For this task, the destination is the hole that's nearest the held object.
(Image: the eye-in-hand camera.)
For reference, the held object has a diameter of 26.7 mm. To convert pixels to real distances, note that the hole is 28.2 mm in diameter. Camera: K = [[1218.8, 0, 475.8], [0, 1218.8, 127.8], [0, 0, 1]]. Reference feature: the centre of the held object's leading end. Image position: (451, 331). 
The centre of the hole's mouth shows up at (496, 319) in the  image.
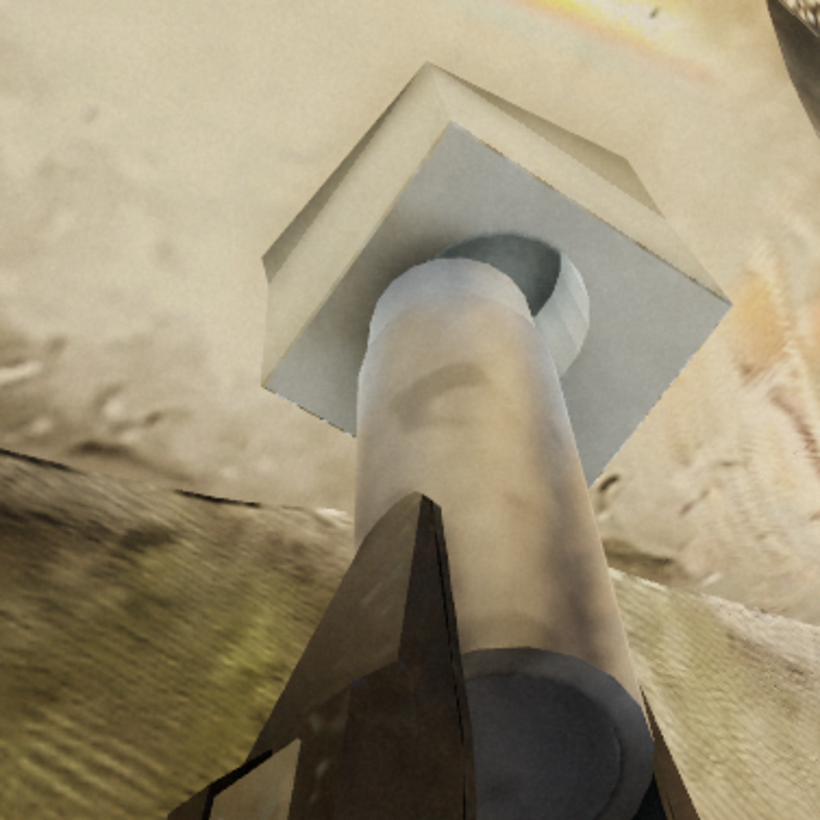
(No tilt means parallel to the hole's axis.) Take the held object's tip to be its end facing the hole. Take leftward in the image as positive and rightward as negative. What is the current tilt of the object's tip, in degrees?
-4°
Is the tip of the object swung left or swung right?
It's swung right.
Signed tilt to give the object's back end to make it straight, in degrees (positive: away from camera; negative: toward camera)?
-2°
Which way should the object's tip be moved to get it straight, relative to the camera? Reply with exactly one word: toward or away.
away
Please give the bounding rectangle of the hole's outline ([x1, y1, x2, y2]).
[402, 231, 589, 403]
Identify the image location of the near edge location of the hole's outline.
(472, 234)
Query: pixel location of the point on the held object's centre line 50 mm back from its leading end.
(477, 556)
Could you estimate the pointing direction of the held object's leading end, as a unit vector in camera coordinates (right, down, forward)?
[-0.07, -0.33, 0.94]
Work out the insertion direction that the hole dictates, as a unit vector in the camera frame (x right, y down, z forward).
[-0.13, -0.28, 0.95]
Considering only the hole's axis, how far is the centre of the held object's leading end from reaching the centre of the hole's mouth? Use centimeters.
0.28 cm
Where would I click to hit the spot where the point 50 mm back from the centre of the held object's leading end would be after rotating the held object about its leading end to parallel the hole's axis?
(502, 532)
